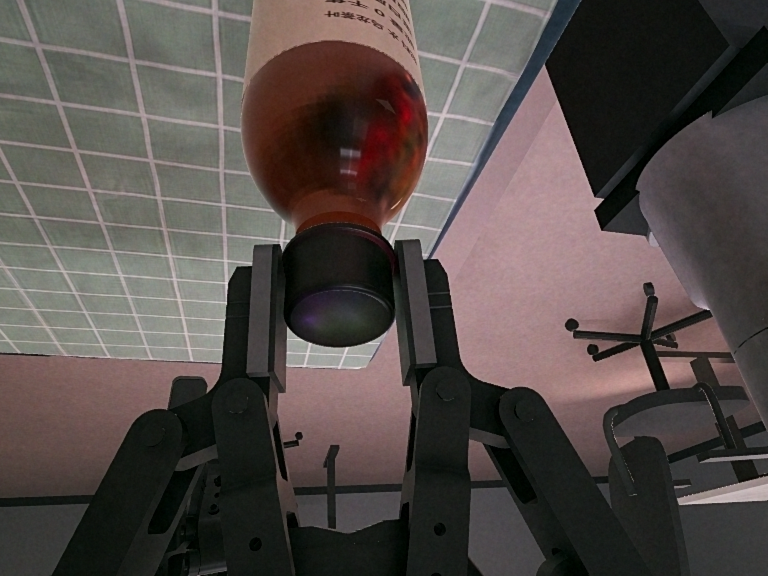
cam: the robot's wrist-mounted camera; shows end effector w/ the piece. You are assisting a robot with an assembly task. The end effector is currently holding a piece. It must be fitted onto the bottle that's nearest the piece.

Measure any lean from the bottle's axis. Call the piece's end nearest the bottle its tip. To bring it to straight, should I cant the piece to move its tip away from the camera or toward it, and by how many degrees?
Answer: Tip toward the camera, 7°
